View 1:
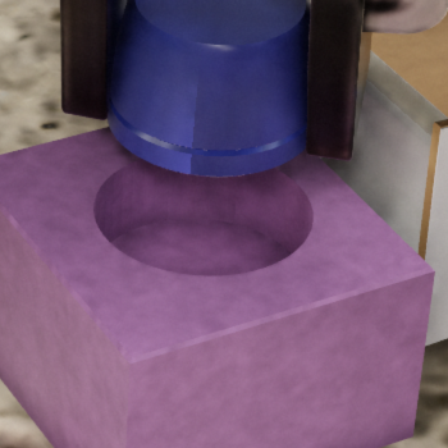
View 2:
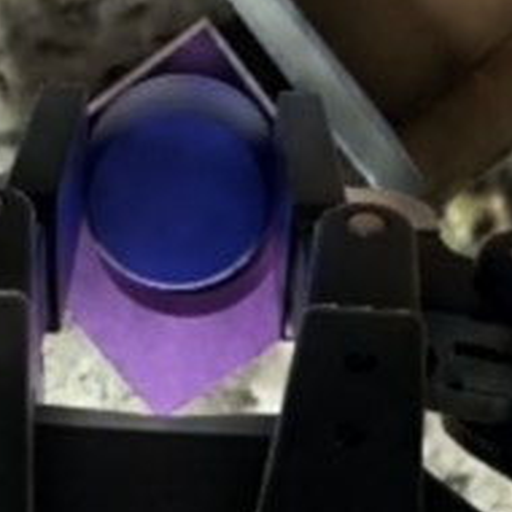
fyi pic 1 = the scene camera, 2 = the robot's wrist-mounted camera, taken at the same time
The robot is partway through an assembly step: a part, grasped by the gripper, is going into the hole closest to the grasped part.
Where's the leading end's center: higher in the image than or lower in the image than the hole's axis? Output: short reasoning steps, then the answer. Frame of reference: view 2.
Leading end at (180, 169), hole at (187, 230)
Gap along the axis ≈ 7.6 mm
Pushed straight in, it lands at (182, 160)
Its miss has a component of 70.4 px toward the top of the picture
Scale that way ≈ 5.61 px/mm
Offset = 70.4 / 5.61 = 12.5 mm
So: Higher
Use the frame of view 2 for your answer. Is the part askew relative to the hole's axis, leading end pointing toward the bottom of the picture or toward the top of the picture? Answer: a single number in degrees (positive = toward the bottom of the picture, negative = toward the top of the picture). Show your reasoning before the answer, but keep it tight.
Leading end at (180, 169)
20 mm back along its center line: (176, 200)
If it were straight, that would be at (176, 198)
The difference has a component of 1.3 px toward the bottom of the picture
At about 6.75 px/mm, that's 1.3 / 6.75 = 0.2 mm
Its tail end leans asin(0.2 / 20) = 1° that way, so its leading end points toward the top of the picture
So: -1
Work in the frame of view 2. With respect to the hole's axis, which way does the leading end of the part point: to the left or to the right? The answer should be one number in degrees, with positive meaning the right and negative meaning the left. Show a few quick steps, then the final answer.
Leading end at (180, 169)
20 mm back along its center line: (176, 200)
If it were straight, that would be at (176, 198)
The difference has a component of 0.2 px to the left
At about 6.99 px/mm, that's 0.2 / 6.99 = 0.0 mm
Its tail end leans asin(0.0 / 20) = 0° that way
So: 0
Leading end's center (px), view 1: (211, 122)
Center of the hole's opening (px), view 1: (203, 211)
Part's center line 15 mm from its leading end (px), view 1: (217, 37)
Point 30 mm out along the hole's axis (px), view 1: (215, 38)
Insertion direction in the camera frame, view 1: [-0.08, 0.80, 0.60]
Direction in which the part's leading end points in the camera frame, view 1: [-0.07, 0.79, 0.61]
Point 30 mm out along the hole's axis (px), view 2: (182, 286)
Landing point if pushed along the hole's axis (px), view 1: (208, 163)
